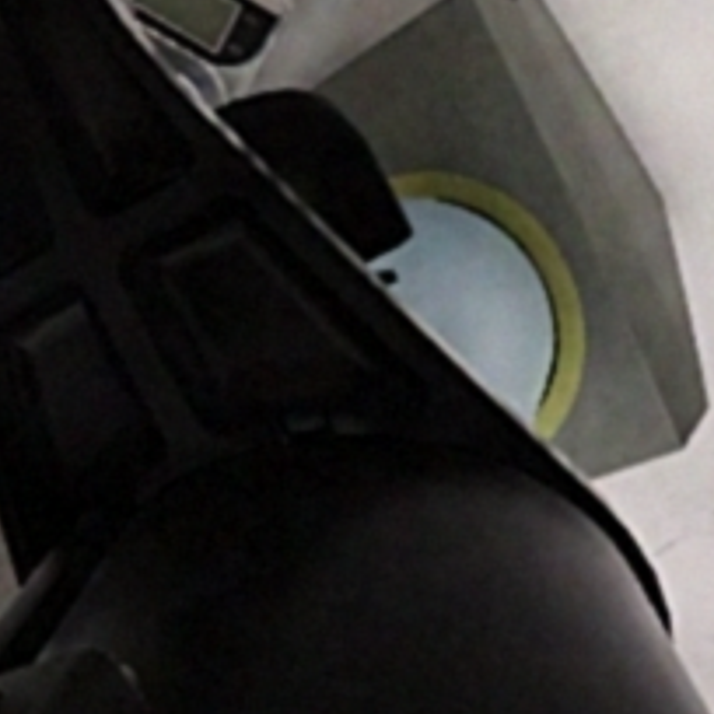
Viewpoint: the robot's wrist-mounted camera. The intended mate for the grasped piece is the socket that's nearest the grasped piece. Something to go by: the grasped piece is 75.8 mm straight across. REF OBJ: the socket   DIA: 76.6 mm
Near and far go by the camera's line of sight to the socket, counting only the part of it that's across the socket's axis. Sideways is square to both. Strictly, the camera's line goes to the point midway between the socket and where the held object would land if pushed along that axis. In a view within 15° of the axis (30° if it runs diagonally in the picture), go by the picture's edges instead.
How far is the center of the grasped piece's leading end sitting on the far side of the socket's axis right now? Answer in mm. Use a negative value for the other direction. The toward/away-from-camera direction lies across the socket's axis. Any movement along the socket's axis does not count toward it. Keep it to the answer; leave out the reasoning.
-4

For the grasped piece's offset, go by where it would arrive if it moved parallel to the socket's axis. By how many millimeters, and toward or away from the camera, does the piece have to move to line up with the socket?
4 mm away from the camera.

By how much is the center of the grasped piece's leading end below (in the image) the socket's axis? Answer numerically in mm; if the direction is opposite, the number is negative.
0
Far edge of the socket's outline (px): (333, 372)
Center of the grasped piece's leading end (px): (408, 339)

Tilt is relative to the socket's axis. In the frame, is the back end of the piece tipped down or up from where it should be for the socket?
down
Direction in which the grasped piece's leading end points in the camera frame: [0.15, -0.14, 0.98]
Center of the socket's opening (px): (431, 331)

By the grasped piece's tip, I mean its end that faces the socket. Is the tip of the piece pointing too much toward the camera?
No

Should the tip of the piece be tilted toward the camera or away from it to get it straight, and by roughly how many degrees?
Toward the camera, 19°
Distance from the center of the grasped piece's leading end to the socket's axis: 4 mm
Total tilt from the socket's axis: 22°
